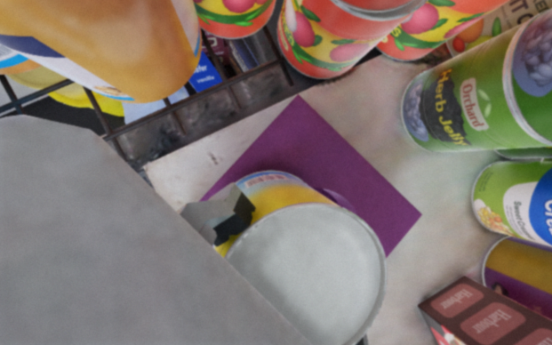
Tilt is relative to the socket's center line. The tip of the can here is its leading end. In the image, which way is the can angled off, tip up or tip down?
Tip up
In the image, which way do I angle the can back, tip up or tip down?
Tip down
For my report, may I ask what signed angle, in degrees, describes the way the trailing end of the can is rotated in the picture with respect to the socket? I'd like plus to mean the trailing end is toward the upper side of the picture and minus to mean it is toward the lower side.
-9°
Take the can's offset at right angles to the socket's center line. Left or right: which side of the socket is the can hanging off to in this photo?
left
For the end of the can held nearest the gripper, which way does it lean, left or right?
right
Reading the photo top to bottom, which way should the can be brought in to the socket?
Toward the bottom
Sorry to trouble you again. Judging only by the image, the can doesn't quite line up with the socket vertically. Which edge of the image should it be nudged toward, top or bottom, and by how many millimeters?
Bottom, 15 mm
